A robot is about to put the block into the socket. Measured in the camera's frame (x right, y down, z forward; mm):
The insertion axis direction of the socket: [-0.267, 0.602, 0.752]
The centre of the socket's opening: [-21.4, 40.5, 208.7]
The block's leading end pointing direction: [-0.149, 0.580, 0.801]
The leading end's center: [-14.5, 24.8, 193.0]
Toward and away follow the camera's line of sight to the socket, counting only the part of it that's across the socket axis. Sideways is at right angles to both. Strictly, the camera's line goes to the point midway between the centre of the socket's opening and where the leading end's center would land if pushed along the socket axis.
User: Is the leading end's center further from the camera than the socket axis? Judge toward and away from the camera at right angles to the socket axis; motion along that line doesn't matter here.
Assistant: yes

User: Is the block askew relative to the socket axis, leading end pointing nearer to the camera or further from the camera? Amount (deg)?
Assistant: 5 deg further

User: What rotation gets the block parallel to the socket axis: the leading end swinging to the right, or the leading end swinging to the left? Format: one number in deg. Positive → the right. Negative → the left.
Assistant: -6
